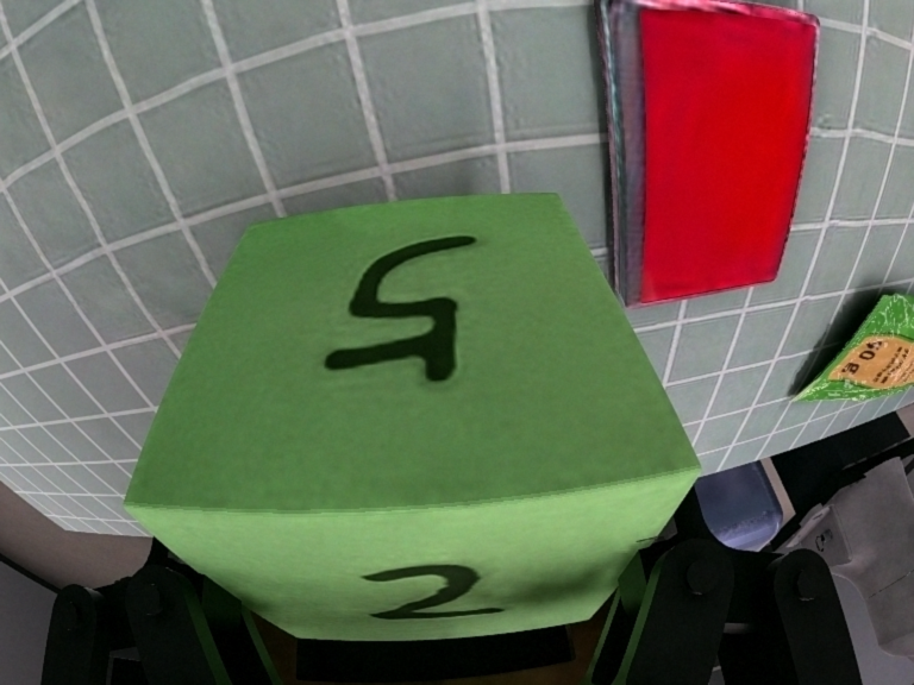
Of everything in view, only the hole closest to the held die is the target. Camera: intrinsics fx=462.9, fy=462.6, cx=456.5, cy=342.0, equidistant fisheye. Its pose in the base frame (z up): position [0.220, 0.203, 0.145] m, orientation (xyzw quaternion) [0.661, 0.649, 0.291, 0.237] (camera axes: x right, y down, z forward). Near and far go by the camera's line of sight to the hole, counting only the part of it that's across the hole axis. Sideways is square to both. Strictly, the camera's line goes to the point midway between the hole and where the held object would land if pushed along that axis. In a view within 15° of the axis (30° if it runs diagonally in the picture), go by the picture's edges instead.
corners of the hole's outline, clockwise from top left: [312, 458], [530, 428], [576, 662], [295, 679]

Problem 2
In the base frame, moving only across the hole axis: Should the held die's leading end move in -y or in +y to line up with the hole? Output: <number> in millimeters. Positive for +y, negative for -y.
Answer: -6

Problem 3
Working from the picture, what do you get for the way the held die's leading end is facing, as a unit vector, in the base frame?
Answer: [1.00, 0.06, 0.03]
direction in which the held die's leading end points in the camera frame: [0.05, 0.73, 0.68]
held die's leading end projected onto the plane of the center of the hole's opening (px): [440, 522]
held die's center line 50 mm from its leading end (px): [410, 389]

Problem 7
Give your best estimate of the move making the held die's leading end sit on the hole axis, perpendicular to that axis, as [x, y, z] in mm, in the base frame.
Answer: [0.9, -5.6, 8.7]
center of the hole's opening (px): [422, 552]

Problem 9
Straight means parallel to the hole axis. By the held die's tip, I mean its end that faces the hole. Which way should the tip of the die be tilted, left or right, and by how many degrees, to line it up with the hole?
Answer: Right, 5 degrees

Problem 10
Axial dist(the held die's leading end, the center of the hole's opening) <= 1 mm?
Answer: no

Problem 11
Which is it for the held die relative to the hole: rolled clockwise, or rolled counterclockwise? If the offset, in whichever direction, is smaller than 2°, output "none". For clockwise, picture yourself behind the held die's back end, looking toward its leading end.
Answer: none

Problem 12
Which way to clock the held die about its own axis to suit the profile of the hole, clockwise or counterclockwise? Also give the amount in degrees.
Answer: counterclockwise, 1°
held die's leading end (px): [435, 510]
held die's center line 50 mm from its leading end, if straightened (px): [386, 397]

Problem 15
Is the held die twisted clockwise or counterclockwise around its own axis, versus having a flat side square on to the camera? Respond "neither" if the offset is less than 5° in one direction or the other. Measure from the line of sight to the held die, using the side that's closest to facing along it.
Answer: clockwise
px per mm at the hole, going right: 3.6
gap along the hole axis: 9 mm

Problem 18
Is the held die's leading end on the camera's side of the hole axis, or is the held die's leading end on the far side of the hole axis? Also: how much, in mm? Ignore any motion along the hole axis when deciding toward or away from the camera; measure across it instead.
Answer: far side, 6 mm

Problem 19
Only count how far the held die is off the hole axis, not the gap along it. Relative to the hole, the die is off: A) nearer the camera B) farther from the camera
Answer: B
